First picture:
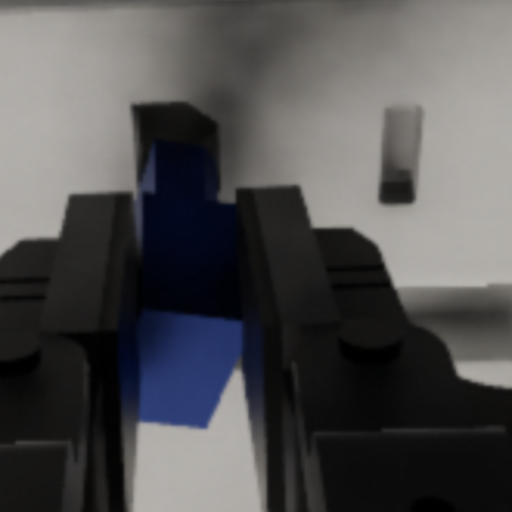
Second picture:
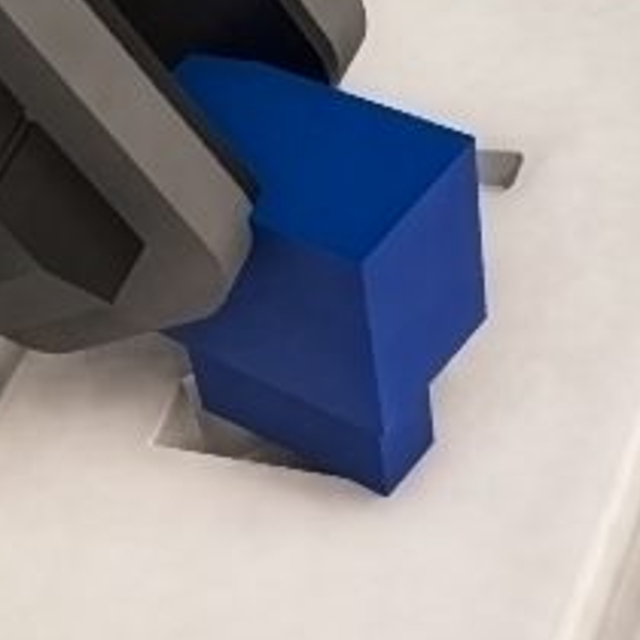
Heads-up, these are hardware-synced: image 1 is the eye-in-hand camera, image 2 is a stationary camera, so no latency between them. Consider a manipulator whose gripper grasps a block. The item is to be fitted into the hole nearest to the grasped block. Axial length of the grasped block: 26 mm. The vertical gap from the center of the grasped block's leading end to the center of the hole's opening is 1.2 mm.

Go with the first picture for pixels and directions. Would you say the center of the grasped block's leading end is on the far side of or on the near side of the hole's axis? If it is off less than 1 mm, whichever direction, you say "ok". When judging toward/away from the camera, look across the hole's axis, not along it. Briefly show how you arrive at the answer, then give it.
The first picture: leading end at x=172, y=188, hole at x=176, y=159
The second picture: leading end at x=323, y=414, hole at x=284, y=411
Let g be the gap along the axis, d the offset away from the first picture's camera, and s the offset to the right in the first picture
s ≈ -0.6 mm
In the first picture it looks 3.4 mm out along the axis: 0.69 g + 0.72 d = 3.4
In the second picture it looks -1.1 mm out along the axis: 0.68 g - 0.43 d + 0.59 s = -1.1
Solving: g = 1.2 mm, d = 3.6 mm
Final answer: far side
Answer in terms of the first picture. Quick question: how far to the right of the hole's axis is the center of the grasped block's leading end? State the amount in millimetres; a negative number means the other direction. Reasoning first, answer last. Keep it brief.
Leading end at x=172, y=188, hole at x=176, y=159
Gap along the axis ≈ 1.2 mm
Pushed straight in, it lands at x=171, y=181
Its miss has a component of 5.3 px left
Scale that way ≈ 8.2 px/mm
Offset = 5.3 / 8.2 = 0.6 mm
Final answer: -0.6
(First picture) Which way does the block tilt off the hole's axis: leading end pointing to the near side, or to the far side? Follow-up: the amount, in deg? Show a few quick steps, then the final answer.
Leading end at x=172, y=188
20 mm back along its center line: x=175, y=324
If it were straight, that would be at x=173, y=316
The difference has a component of 9.1 px to the far side
At about 5.86 px/mm, that's 9.1 / 5.86 = 1.6 mm
Its rear end leans asin(1.6 / 20) = 5° that way, so its leading end points to the near side
Final answer: near side, 5°
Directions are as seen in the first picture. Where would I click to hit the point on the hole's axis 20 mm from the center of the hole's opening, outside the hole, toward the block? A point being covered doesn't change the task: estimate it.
x=179, y=285
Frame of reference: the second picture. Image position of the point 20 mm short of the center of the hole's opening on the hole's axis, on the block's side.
x=224, y=216
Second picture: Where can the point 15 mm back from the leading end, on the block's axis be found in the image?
x=298, y=271
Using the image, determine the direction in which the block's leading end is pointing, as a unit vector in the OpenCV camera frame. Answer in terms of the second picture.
[0.24, 0.60, 0.76]
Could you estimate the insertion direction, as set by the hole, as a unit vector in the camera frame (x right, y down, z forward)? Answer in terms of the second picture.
[0.31, 0.62, 0.72]
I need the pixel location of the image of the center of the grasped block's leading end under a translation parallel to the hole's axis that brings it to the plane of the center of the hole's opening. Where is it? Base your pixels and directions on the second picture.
x=326, y=425
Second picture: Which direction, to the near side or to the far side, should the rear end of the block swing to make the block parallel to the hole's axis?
far side
